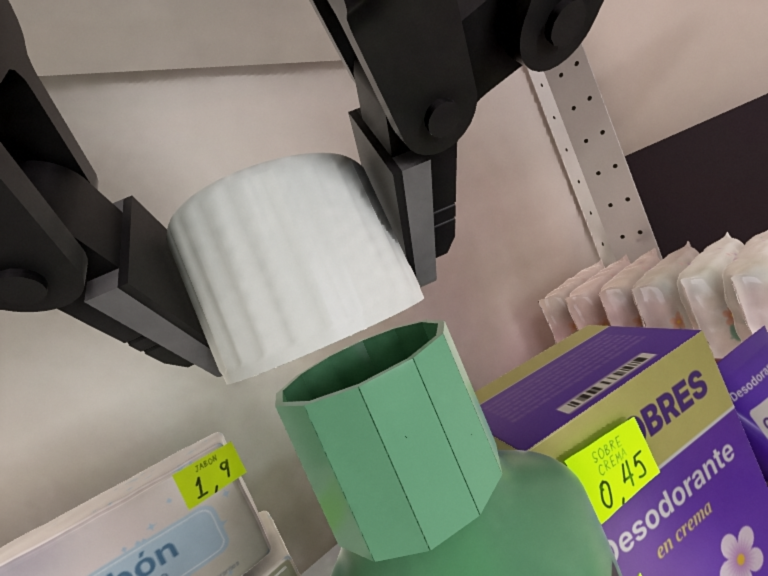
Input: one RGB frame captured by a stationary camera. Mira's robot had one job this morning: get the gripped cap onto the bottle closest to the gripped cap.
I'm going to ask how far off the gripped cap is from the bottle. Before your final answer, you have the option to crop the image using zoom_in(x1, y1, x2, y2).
zoom_in(160, 110, 540, 490)
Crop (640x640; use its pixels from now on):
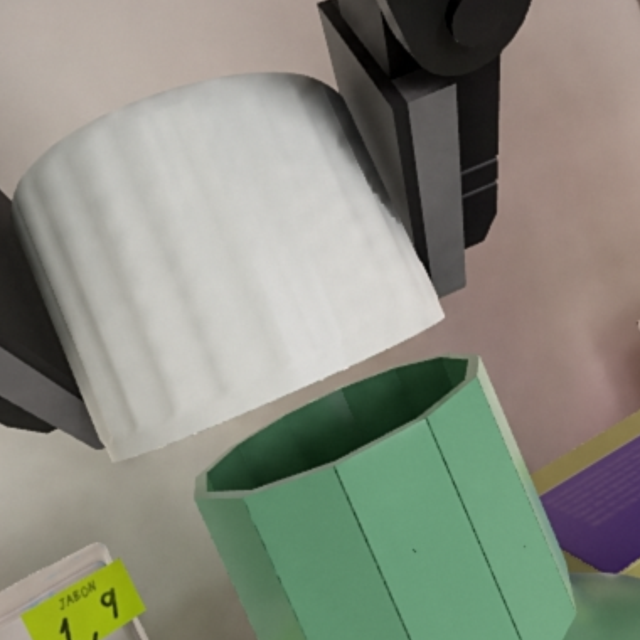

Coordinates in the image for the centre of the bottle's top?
[338, 416]

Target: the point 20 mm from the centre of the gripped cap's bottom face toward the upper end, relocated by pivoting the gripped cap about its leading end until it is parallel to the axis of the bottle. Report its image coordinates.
[223, 239]

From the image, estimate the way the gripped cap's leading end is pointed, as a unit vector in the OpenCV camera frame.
[0.40, 0.92, -0.02]

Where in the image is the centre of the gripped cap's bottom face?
[287, 385]

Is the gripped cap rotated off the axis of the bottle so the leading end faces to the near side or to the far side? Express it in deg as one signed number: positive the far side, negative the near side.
-5

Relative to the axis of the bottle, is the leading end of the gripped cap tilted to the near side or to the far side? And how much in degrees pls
5 degrees to the near side

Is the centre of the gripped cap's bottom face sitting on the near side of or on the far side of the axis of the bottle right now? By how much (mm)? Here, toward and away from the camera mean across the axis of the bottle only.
3.5 mm to the far side

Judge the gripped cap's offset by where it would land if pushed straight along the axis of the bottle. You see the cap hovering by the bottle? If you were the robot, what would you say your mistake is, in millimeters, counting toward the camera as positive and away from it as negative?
-3.5 mm

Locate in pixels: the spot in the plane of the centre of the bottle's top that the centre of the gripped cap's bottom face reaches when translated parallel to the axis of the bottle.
[305, 425]

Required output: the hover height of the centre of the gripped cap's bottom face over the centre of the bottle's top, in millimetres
5.5
